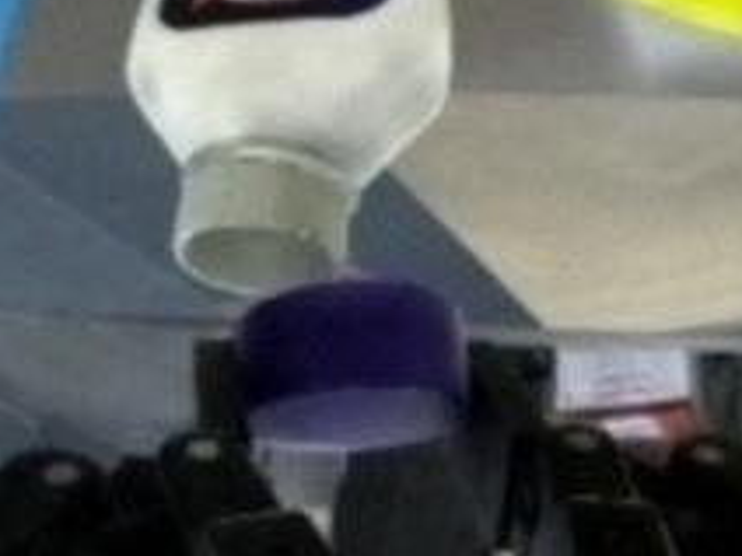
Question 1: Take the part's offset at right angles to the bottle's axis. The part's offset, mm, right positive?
18.3 mm
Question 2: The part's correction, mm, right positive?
-18.3 mm
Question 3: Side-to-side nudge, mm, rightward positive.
-18.3 mm
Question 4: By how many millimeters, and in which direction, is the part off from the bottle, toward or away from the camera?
25.6 mm toward the camera
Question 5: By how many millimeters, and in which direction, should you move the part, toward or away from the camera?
25.6 mm away from the camera
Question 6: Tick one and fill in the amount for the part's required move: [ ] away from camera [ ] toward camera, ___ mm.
Away from camera, 25.6 mm
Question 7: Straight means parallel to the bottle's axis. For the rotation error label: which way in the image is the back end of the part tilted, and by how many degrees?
Right, 9.2°
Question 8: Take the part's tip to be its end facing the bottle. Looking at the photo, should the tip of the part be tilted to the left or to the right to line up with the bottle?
To the right.
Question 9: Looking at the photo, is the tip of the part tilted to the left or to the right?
To the left.
